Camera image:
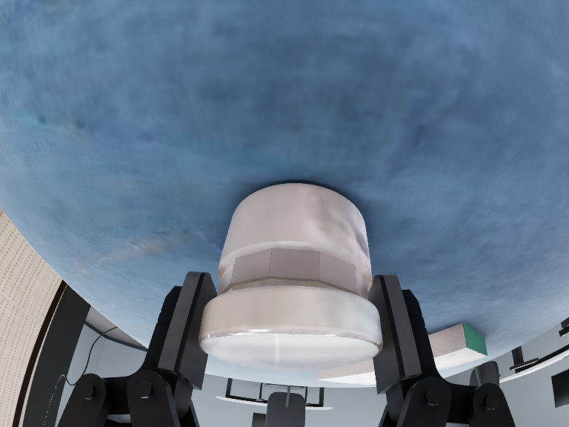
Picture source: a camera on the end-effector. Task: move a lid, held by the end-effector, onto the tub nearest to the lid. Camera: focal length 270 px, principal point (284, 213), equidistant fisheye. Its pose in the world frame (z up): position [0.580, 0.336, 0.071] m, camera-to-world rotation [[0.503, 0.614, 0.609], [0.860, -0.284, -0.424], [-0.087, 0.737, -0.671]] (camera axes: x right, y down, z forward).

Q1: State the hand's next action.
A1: Swing the lid's back end 3 degrees left, pivoting on its leading end. Shift the lid 0.8 mm away from the camera. Then push it straight on.

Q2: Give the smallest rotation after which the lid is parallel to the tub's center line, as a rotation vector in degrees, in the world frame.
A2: [3, -1, 0]

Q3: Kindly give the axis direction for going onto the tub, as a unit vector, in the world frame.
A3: [0.00, 0.00, -1.00]

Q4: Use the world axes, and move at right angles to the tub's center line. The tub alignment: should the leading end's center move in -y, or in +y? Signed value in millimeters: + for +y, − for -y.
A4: -0.3

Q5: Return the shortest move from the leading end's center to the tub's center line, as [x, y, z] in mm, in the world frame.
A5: [0.7, -0.3, 0.0]

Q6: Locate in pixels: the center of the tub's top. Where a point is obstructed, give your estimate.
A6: (292, 312)

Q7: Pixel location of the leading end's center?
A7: (290, 322)

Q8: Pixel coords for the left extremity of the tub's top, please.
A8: (218, 304)

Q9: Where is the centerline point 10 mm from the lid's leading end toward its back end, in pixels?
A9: (290, 350)

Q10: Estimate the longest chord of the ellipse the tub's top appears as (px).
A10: 151 px

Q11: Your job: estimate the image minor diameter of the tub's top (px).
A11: 56 px

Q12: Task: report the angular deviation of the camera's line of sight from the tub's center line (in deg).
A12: 69 degrees

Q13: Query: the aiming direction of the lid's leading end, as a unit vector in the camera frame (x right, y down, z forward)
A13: [0.03, -0.74, 0.68]

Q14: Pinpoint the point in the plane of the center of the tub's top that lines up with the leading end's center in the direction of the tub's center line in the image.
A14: (291, 311)

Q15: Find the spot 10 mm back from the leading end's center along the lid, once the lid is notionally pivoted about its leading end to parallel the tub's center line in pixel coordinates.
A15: (288, 350)
